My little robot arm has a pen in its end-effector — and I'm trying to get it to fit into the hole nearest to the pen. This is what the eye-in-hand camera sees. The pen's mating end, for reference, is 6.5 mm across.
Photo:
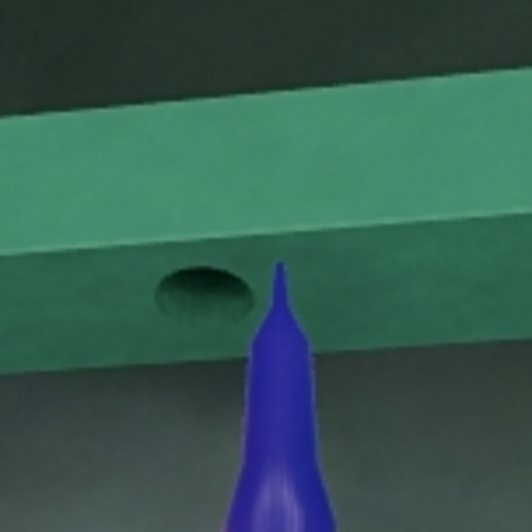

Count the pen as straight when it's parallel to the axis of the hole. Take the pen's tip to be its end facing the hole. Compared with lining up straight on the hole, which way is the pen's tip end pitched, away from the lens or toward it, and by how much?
Toward the lens, 12°
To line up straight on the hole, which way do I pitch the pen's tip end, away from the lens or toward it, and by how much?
Away from the lens, 12°
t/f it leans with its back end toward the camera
false
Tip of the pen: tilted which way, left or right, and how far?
2° to the left
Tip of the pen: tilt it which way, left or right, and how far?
2° to the right
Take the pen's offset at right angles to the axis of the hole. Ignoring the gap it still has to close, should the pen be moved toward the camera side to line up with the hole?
No
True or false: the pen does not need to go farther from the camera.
False
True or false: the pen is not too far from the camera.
True
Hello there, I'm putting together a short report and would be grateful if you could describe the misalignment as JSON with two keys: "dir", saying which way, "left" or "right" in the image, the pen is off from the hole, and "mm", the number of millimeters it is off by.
{"dir": "right", "mm": 7.6}
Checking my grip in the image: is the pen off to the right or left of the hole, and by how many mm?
Right, 7.6 mm
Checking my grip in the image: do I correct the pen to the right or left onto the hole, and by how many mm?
Left, 7.6 mm
